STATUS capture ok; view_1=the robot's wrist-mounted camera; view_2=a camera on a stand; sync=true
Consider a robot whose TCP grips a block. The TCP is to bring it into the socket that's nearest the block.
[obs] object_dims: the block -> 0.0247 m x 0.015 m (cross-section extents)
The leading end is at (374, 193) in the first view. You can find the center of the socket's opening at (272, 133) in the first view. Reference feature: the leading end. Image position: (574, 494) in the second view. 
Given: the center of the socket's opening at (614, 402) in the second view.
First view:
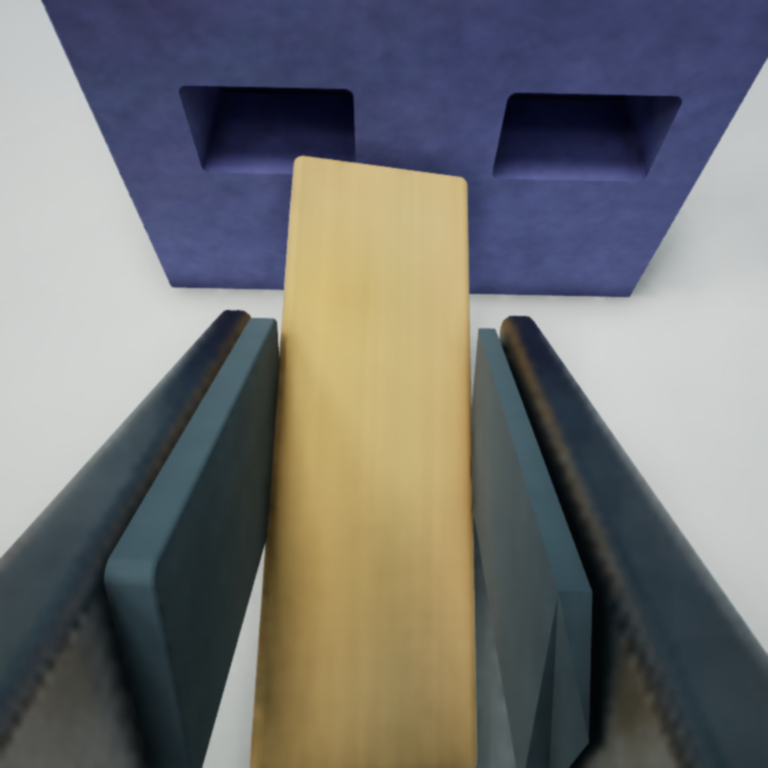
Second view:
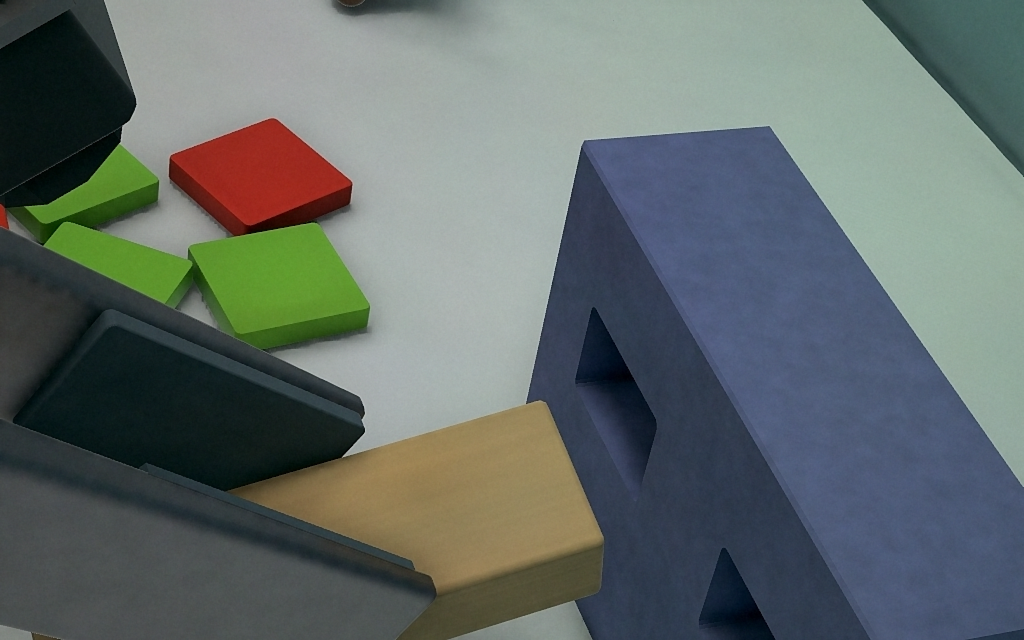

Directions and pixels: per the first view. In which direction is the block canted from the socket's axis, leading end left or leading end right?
left
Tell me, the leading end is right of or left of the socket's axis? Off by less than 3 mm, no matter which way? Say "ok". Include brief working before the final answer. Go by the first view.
Leading end at (374, 193), socket at (272, 133)
Gap along the axis ≈ 12.5 mm
Pushed straight in, it lands at (376, 136)
Its miss has a component of 103.9 px right
Scale that way ≈ 6.33 px/mm
Offset = 103.9 / 6.33 = 16.4 mm
Answer: right
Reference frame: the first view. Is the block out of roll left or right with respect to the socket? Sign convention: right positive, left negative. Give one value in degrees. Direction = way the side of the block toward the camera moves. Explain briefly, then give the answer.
Across its leading end, its midline runs from (292, 182) to (454, 203)
Matched to the socket, that would run from (292, 191) to (457, 195)
So it's rolled about 10° right
Answer: 10
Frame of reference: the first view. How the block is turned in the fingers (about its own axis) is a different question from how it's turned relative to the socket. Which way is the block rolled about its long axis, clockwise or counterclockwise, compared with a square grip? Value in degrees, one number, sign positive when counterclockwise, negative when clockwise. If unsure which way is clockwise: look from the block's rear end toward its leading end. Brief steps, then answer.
Across its leading end, its midline runs from (292, 182) to (454, 203)
Square in the fingers, that would run from (292, 191) to (457, 194)
So it's rolled about 11° clockwise
Answer: -11
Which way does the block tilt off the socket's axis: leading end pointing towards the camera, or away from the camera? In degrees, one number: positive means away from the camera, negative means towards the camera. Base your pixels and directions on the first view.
-13
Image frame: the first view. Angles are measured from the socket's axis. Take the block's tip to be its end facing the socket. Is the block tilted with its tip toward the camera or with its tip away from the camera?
It's tilted 13° with its tip toward the camera.
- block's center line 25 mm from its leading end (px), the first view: (370, 350)
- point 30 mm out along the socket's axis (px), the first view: (249, 283)
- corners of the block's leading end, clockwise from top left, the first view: (294, 150), (469, 174), (440, 228), (289, 209)
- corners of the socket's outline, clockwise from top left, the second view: (592, 303), (658, 423), (635, 505), (573, 384)
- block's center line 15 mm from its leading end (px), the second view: (472, 525)
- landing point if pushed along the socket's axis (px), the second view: (655, 482)
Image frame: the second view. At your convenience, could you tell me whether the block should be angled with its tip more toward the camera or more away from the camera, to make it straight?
Away
